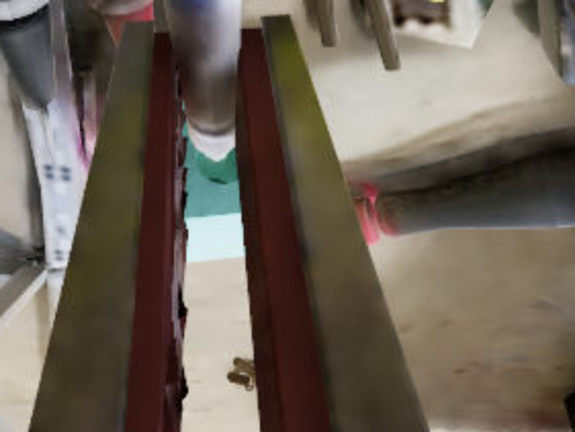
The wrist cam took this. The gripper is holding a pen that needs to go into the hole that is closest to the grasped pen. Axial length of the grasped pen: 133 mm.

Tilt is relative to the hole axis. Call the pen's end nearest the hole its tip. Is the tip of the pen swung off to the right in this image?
Yes.
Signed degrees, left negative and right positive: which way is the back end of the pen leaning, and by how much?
-6°
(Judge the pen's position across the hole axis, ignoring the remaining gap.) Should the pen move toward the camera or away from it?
away
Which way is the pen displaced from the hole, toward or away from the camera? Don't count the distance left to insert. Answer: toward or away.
toward
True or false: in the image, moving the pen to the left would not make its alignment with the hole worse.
False
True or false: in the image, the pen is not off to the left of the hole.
False
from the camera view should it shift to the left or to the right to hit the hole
to the right
